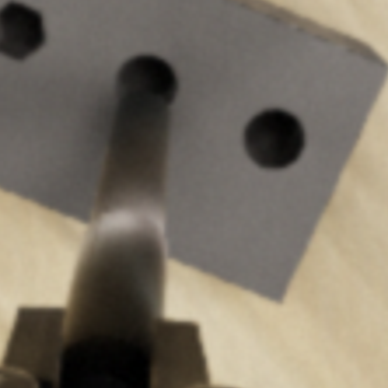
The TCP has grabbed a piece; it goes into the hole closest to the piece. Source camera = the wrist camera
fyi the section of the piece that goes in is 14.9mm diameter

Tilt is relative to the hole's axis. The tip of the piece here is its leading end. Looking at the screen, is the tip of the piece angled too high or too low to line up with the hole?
Too high

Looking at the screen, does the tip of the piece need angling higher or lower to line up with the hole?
Lower

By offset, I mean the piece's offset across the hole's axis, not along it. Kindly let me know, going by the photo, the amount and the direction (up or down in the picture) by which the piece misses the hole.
Down, 7 mm

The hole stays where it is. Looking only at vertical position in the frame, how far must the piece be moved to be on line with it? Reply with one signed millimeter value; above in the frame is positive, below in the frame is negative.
+7 mm

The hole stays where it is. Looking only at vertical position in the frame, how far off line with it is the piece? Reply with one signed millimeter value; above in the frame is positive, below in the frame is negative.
-7 mm
